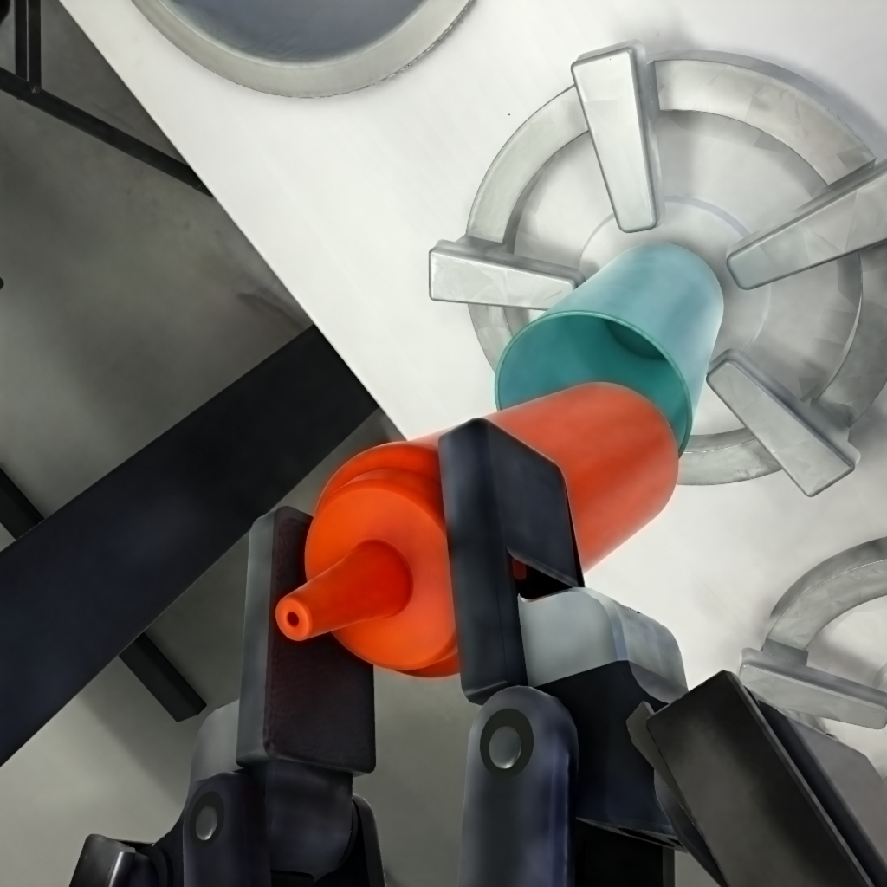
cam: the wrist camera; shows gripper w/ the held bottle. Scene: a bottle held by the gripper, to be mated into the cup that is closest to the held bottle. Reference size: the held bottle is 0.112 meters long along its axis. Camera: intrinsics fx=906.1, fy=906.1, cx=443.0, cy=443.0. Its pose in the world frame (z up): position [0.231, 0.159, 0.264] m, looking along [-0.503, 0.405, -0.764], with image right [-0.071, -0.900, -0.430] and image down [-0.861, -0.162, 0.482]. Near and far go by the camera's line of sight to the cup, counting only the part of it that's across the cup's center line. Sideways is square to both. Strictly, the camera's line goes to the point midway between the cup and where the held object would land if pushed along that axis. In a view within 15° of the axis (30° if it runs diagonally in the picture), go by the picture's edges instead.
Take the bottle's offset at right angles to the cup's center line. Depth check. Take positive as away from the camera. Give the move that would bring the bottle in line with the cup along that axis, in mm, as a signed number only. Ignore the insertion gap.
-1.6
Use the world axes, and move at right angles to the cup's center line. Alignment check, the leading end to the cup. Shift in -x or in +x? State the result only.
+x
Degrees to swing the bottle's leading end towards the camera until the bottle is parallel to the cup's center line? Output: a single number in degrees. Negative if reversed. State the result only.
16
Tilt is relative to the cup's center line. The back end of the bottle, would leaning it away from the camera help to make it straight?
Yes
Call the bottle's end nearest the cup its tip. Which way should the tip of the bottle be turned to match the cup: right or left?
Left
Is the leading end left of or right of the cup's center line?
Right
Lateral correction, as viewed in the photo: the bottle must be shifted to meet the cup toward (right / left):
Left
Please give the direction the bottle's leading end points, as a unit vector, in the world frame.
[-0.33, -0.06, -0.94]
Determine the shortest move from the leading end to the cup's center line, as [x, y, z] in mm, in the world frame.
[5.6, 7.5, 0.0]
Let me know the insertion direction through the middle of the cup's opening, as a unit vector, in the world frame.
[0.00, 0.00, -1.00]
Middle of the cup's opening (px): (588, 406)
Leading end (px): (603, 458)
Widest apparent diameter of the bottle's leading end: 155 px
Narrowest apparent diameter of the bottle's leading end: 144 px
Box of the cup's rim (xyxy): [498, 315, 686, 490]
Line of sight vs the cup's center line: 33 degrees
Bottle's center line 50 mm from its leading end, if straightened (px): (523, 592)
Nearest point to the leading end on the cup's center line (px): (571, 431)
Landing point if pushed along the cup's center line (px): (618, 432)
